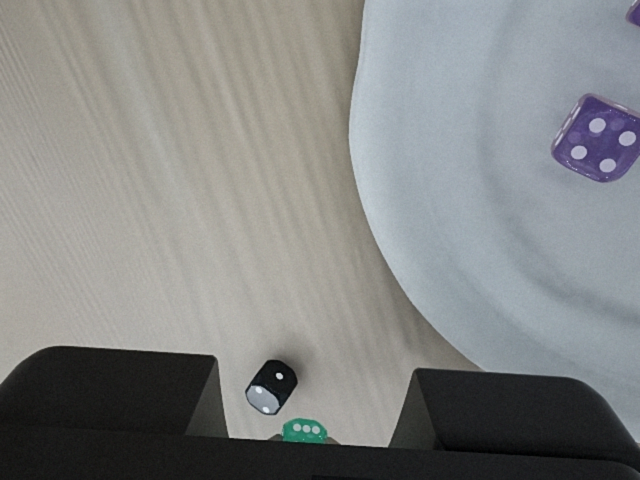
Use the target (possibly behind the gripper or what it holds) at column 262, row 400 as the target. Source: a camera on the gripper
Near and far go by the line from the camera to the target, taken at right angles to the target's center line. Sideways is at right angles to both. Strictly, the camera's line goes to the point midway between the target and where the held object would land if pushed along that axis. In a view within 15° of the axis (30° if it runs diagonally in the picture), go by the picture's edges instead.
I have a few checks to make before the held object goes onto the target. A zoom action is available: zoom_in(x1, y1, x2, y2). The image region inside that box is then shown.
zoom_in(200, 240, 440, 480)
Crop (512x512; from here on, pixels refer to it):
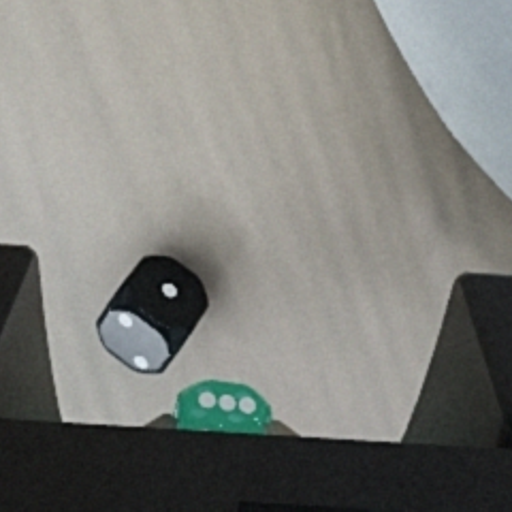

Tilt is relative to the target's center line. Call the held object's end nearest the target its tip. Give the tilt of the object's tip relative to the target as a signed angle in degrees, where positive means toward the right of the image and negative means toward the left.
-24°

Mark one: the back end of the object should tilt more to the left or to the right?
left

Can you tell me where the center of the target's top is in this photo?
(133, 341)

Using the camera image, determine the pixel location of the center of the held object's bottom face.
(220, 404)

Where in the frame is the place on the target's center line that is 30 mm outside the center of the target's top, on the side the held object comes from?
(27, 488)

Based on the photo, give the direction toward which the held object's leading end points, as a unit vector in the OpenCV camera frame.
[0.03, -0.59, 0.81]

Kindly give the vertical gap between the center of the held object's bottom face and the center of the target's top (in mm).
4.4 mm

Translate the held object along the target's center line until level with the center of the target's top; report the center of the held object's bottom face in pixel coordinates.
(232, 383)

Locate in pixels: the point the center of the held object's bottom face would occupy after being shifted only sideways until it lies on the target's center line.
(119, 360)
